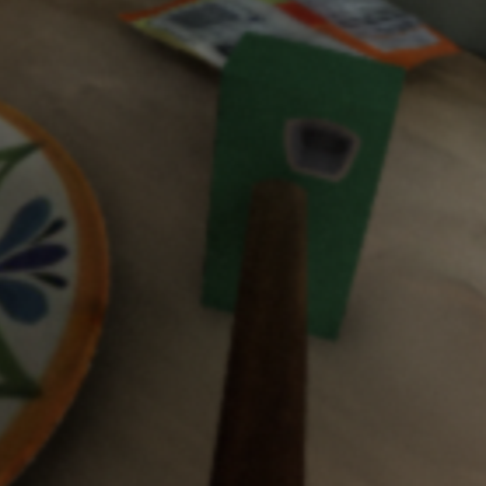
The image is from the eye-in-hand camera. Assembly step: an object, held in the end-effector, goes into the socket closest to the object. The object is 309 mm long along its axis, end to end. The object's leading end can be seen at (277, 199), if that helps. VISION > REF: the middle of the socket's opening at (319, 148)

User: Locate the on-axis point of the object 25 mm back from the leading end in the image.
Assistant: (274, 247)
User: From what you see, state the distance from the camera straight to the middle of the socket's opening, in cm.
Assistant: 23.3 cm
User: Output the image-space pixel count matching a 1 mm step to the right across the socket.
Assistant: 3.5
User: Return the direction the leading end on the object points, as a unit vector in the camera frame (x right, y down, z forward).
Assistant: [0.09, -0.53, 0.84]
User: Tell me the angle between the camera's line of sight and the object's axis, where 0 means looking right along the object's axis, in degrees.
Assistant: 29°
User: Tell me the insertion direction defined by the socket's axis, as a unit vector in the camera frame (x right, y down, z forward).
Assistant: [0.29, -0.64, 0.71]
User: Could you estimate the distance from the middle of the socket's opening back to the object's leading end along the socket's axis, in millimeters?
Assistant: 17.8 mm
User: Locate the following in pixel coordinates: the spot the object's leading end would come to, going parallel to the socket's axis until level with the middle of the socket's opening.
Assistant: (292, 162)
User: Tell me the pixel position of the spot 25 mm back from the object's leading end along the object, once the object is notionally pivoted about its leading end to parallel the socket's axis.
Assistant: (253, 259)
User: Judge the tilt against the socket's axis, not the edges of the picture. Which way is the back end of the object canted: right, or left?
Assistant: It's canted right.
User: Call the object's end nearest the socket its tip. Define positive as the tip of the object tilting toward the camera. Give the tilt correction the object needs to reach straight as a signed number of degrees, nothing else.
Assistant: 13
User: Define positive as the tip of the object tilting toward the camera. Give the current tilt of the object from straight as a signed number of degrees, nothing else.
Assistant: -13
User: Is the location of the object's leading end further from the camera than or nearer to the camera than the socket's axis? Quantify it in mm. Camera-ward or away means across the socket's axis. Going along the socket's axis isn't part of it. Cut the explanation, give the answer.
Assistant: further, 8.1 mm
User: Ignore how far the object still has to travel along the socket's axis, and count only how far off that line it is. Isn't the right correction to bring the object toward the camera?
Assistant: Yes
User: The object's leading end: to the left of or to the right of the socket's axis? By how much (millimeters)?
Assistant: left, 5.8 mm
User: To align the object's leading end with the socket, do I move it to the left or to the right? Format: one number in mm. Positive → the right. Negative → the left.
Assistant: 5.8
